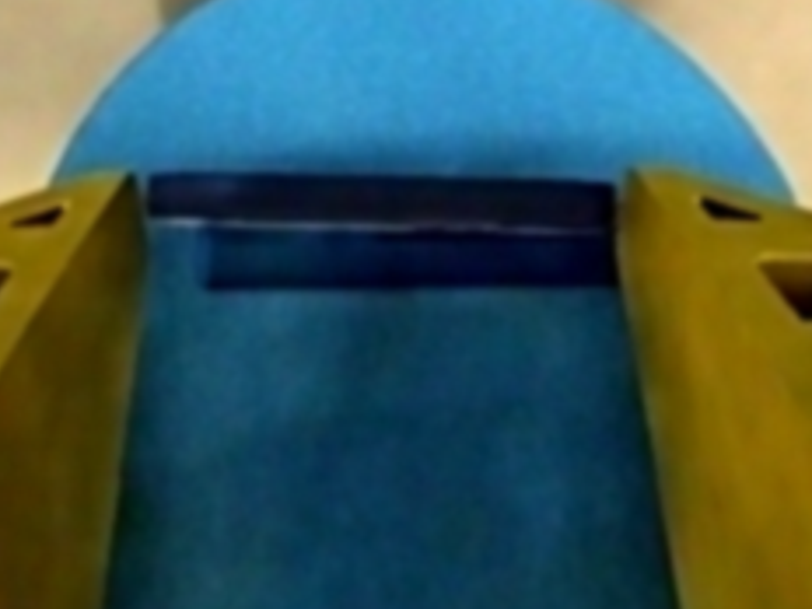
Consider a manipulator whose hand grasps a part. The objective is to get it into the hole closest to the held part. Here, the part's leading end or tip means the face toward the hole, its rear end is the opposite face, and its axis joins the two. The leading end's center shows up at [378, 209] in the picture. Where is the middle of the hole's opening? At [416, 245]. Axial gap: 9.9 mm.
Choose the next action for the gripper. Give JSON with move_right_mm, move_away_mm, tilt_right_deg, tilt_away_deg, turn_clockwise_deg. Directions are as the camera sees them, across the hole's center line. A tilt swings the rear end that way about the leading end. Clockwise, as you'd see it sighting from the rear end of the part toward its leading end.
{"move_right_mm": 4.7, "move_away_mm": 0.0, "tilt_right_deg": -2, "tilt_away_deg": 21, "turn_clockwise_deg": -2}
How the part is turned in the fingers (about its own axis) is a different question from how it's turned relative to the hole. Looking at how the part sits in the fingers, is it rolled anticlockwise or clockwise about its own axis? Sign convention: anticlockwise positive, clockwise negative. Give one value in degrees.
-1
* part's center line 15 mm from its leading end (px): [380, 202]
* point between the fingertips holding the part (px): [380, 197]
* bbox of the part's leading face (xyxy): [206, 185, 554, 232]
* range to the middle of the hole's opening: 11.8 cm
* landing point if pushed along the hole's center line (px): [378, 243]
